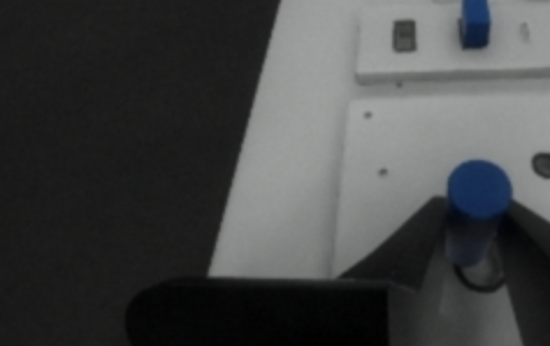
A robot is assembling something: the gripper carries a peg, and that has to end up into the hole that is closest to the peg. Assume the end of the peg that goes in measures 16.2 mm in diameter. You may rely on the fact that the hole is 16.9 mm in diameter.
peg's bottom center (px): (465, 244)
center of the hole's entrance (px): (482, 261)
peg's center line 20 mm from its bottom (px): (469, 226)
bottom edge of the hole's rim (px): (484, 286)
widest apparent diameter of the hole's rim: 49 px
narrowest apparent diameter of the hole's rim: 45 px
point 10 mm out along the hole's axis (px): (486, 254)

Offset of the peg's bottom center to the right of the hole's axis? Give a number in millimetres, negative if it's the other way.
-6.4

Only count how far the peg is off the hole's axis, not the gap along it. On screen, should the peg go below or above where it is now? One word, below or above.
below

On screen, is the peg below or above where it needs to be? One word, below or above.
above
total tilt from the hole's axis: 1 degree
